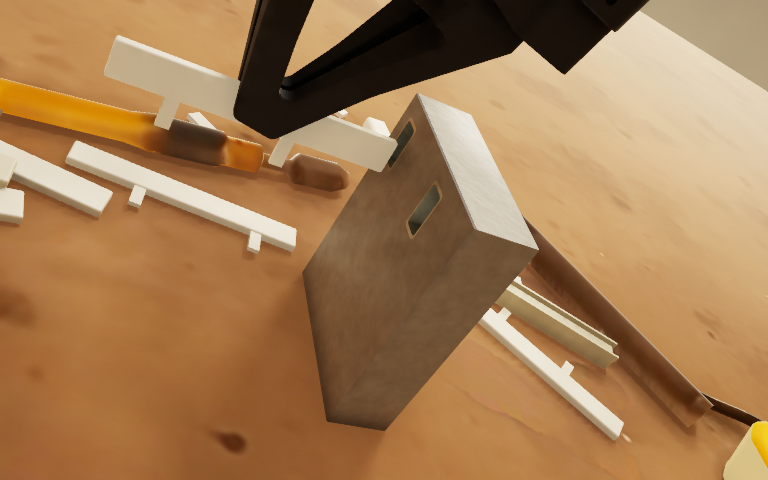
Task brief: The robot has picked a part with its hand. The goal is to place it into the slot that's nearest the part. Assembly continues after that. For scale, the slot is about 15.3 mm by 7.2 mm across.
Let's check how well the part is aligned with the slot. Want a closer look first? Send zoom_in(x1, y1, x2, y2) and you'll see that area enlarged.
zoom_in(270, 110, 430, 270)
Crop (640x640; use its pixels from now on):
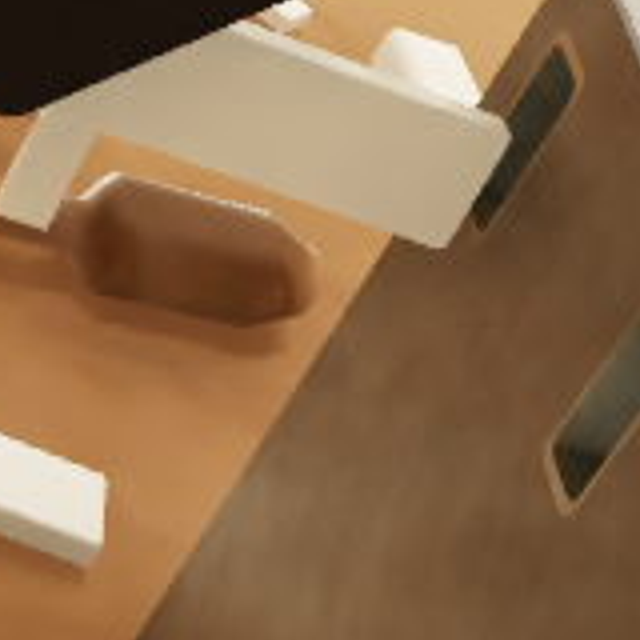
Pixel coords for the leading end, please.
(476, 186)
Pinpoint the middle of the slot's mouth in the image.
(519, 138)
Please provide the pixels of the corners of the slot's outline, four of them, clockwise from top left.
(558, 37), (578, 88), (480, 237), (463, 185)
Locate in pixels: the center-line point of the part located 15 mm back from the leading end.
(307, 124)
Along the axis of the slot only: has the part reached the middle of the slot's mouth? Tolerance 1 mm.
no
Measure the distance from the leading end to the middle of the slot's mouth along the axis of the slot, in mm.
3.4
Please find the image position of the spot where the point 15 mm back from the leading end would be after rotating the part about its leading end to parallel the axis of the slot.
(309, 125)
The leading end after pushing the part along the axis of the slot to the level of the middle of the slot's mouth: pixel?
(512, 199)
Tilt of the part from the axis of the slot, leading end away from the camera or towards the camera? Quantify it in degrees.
1.4 deg towards
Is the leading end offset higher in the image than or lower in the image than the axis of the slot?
lower
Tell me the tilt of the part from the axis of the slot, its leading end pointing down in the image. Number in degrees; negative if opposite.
0.1
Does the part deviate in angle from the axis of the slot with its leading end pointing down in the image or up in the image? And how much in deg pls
0.1 deg down
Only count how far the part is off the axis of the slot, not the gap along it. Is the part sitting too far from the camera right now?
No
